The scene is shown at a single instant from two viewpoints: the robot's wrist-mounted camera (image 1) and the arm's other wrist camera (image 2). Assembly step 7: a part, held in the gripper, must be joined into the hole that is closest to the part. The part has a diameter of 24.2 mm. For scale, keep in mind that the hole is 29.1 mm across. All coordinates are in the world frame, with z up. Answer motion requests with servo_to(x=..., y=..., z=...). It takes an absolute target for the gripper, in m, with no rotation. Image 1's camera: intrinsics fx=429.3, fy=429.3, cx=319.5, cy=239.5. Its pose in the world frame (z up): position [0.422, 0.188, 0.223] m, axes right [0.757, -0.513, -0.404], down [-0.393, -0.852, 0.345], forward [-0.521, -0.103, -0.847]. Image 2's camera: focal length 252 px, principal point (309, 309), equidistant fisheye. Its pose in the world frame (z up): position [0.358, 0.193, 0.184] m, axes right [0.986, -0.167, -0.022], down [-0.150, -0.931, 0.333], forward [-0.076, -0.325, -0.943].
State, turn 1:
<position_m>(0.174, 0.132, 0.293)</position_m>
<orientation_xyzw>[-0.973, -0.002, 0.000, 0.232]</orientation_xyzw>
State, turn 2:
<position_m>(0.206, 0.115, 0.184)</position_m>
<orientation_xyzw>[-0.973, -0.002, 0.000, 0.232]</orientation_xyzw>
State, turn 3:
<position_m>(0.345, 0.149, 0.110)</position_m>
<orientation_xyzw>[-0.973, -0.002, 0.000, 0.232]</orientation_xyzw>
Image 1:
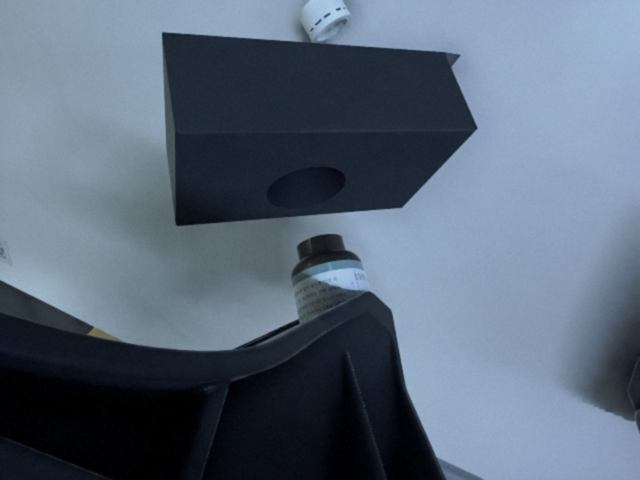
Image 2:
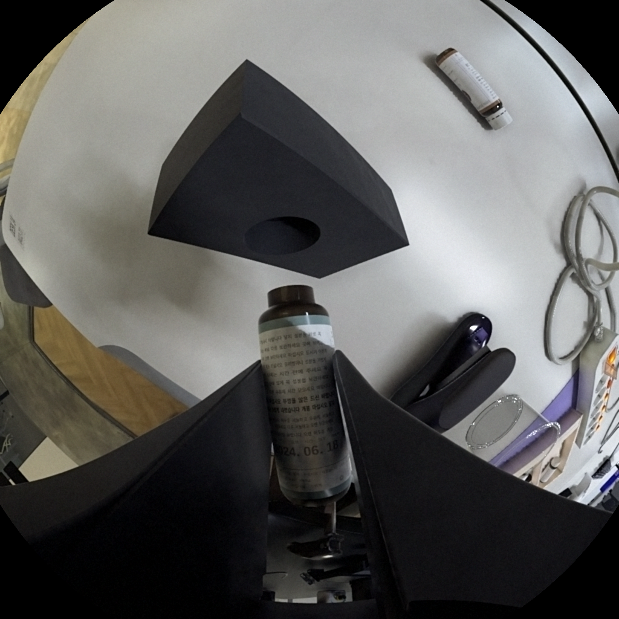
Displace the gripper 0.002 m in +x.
servo_to(x=0.347, y=0.149, z=0.110)
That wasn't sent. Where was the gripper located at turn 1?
(0.174, 0.132, 0.293)
